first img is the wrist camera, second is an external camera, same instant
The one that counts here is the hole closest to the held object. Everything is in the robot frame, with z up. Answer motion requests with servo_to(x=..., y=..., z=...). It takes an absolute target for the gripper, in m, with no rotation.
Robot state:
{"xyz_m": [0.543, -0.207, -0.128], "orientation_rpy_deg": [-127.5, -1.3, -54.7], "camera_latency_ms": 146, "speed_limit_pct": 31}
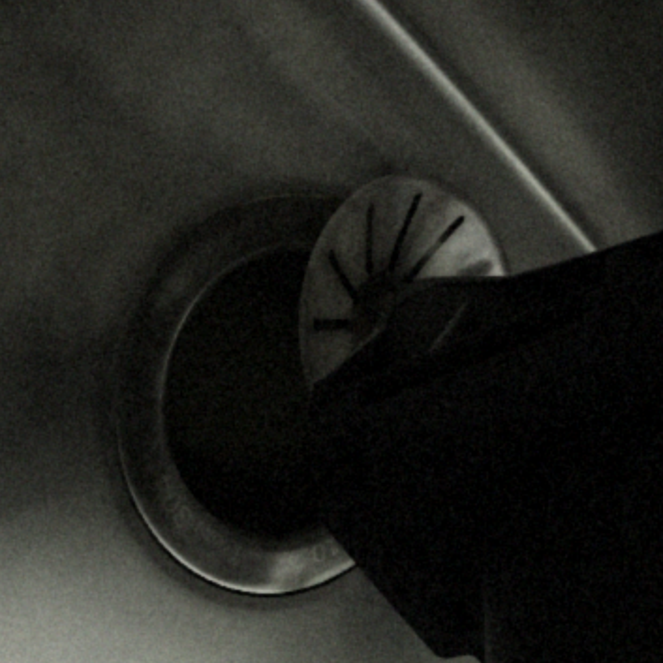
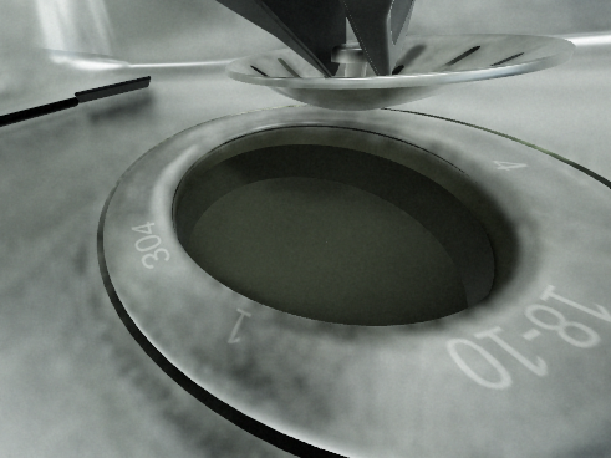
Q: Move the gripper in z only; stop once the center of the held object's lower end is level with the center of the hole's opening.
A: servo_to(x=0.543, y=-0.207, z=-0.137)
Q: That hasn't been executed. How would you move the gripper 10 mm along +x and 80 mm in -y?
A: servo_to(x=0.553, y=-0.287, z=-0.128)
